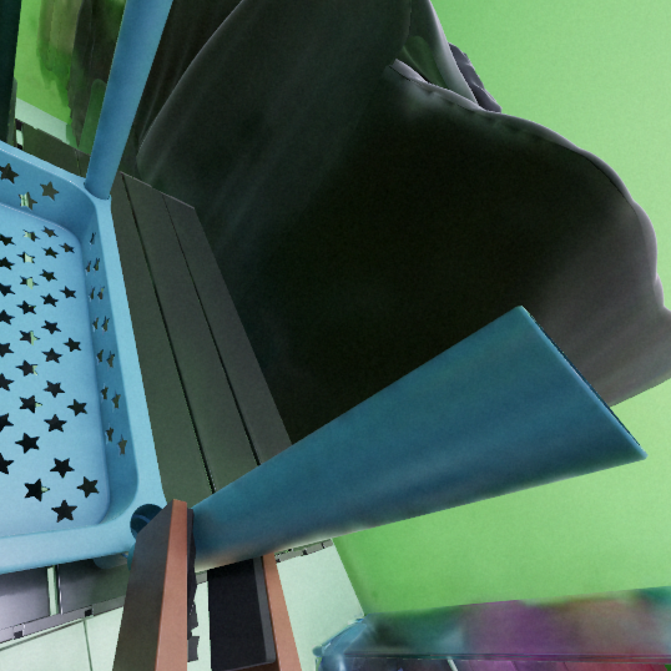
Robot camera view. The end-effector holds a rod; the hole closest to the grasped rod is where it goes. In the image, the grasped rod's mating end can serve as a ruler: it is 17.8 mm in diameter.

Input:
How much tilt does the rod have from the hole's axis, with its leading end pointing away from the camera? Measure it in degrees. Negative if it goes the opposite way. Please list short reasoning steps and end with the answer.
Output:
Leading end at (146, 560)
50 mm back along its center line: (213, 532)
If it were straight, that would be at (211, 531)
The difference has a component of 1.2 px further from the camera
At about 2.77 px/mm, that's 1.2 / 2.77 = 0.4 mm
Its rear end leans asin(0.4 / 50) = 0° that way
Answer: 0
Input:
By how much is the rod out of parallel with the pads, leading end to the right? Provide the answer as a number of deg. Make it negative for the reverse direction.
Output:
-1
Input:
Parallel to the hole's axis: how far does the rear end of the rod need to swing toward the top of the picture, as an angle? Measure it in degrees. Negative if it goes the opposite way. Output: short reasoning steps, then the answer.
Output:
Leading end at (146, 560)
50 mm back along its center line: (213, 532)
If it were straight, that would be at (211, 531)
The difference has a component of 2.0 px toward the bottom of the picture
At about 3.47 px/mm, that's 2.0 / 3.47 = 0.6 mm
Its rear end leans asin(0.6 / 50) = 1° that way, so its leading end points toward the top of the picture
Answer: 1
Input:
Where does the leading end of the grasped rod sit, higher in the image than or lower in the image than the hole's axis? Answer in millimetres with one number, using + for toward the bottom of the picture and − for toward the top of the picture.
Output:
12.2
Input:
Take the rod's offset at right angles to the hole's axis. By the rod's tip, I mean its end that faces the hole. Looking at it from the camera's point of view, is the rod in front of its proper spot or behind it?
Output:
front
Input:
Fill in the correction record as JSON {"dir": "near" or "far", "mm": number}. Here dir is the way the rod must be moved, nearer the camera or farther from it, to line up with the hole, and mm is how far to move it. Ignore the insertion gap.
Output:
{"dir": "far", "mm": 11.0}
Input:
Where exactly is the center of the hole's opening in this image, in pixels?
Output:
(151, 524)
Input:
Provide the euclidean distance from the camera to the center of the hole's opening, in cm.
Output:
15.4 cm
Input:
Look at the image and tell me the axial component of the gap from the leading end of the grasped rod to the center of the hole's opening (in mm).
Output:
4.8 mm
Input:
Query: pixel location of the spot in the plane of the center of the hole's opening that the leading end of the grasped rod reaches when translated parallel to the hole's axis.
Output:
(142, 562)
